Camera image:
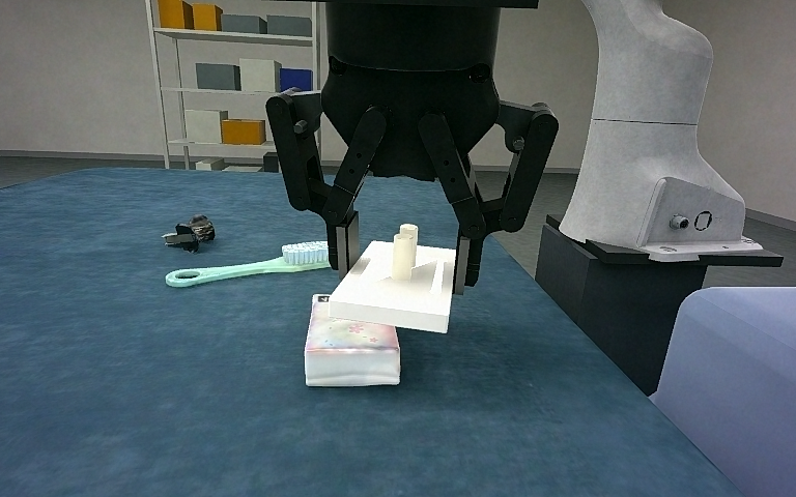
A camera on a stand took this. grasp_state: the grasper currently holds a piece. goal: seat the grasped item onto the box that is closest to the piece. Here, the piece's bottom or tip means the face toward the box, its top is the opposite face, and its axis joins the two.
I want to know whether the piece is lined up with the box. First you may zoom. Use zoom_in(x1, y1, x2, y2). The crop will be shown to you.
zoom_in(230, 127, 600, 497)
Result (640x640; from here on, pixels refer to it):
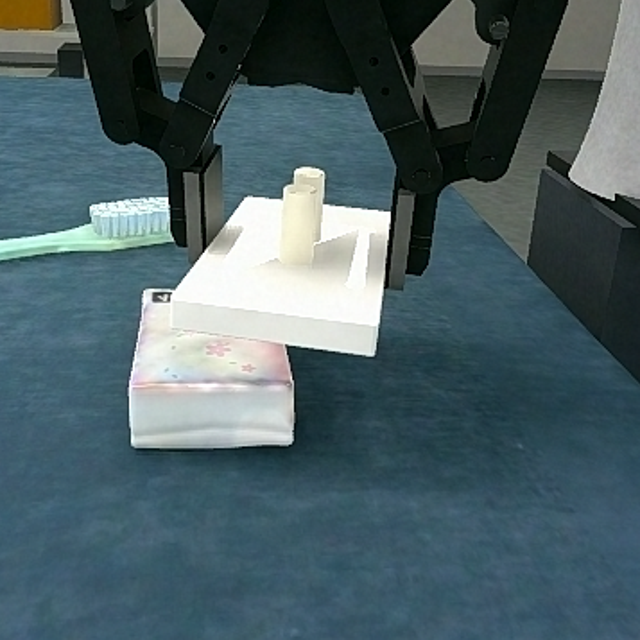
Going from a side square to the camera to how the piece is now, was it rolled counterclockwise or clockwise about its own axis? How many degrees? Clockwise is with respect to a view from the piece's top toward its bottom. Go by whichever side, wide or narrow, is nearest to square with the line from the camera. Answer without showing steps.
Clockwise, 8°
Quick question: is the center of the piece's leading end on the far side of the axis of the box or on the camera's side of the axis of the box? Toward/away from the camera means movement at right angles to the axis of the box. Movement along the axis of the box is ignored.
Camera's side
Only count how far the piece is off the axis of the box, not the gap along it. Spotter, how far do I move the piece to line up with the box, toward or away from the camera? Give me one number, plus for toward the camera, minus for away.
-6 mm
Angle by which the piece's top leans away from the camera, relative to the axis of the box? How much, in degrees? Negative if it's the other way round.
-1
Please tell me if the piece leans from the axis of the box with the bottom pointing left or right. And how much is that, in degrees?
Left, 1°
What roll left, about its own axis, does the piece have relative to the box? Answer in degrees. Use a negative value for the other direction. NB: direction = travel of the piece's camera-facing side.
16
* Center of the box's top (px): (210, 329)
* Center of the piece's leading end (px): (297, 275)
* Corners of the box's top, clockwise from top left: (144, 287), (274, 287), (294, 383), (125, 385)
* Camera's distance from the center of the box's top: 27.8 cm
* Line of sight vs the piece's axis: 66°
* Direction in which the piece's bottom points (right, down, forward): [-0.06, 0.95, 0.32]
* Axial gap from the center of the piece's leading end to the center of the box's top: 25 mm
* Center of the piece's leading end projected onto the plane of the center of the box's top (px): (294, 340)
